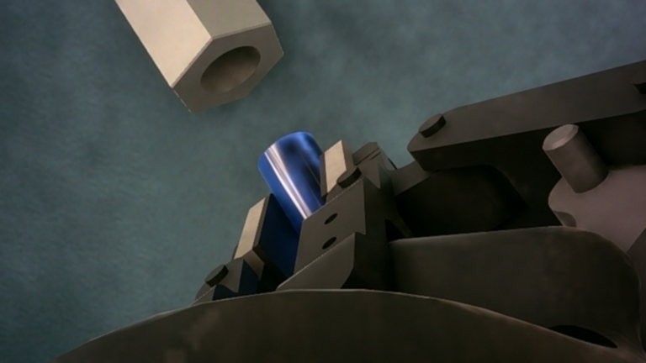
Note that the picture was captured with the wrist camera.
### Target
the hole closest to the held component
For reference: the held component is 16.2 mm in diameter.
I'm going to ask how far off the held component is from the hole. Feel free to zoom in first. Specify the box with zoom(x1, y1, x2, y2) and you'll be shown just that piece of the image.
zoom(100, 0, 410, 310)
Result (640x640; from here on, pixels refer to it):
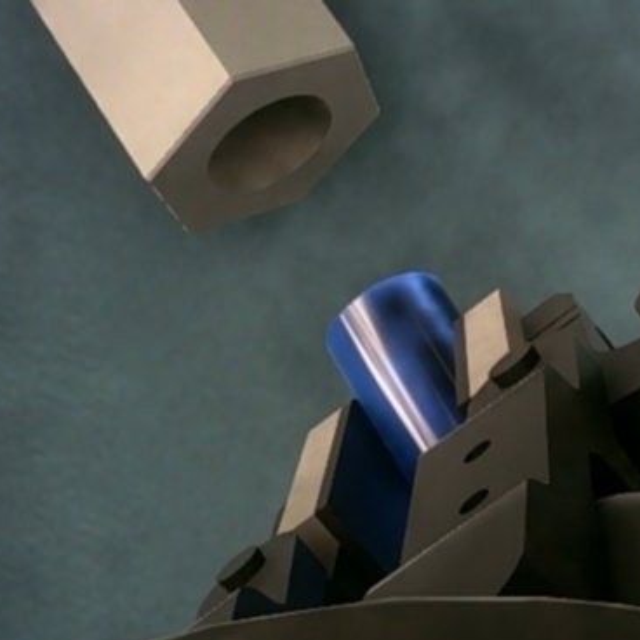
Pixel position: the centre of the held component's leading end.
(384, 315)
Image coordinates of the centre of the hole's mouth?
(270, 145)
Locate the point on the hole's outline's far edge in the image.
(289, 174)
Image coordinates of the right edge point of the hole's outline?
(329, 105)
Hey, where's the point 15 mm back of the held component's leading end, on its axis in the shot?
(443, 410)
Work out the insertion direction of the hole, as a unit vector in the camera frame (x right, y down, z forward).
[-0.54, -0.78, 0.32]
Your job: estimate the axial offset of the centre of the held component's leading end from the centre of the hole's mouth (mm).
31.4 mm
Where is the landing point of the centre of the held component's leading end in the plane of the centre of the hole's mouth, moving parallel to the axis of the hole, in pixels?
(257, 130)
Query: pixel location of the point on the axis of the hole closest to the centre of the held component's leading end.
(394, 327)
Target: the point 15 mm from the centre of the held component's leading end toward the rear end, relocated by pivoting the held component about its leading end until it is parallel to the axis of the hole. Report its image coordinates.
(450, 411)
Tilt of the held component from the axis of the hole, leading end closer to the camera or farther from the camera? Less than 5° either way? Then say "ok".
farther
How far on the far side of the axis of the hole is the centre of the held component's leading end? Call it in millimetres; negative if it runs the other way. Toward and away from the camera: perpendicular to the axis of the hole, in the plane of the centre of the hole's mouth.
-5.0
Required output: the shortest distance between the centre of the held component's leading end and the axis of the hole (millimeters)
5.0 mm
